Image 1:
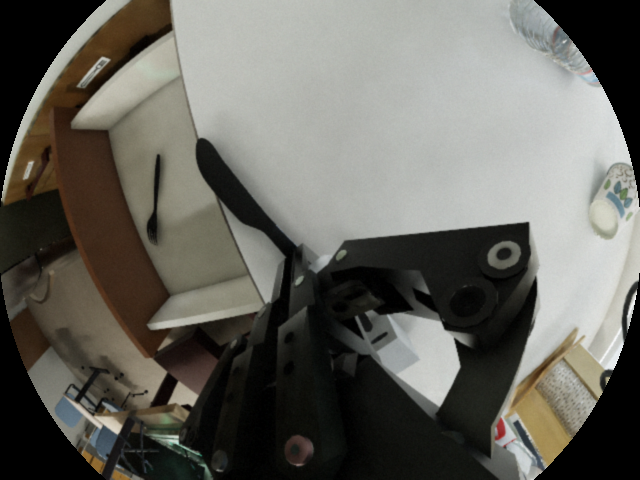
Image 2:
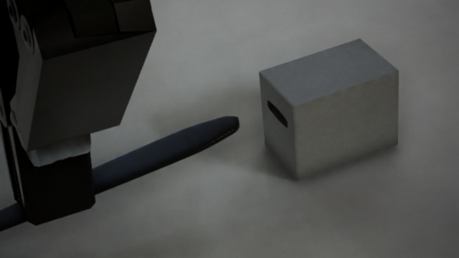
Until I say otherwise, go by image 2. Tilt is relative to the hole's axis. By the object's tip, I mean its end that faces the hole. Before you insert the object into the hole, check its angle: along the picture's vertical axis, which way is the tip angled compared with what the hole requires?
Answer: Up

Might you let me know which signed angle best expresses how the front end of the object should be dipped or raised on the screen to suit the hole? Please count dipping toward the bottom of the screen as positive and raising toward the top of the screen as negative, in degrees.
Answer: +4°

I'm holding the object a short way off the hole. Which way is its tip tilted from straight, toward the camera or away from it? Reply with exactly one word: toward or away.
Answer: toward

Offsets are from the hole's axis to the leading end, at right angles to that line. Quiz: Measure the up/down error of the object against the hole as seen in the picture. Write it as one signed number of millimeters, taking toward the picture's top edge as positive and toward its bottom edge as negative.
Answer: +2.1 mm
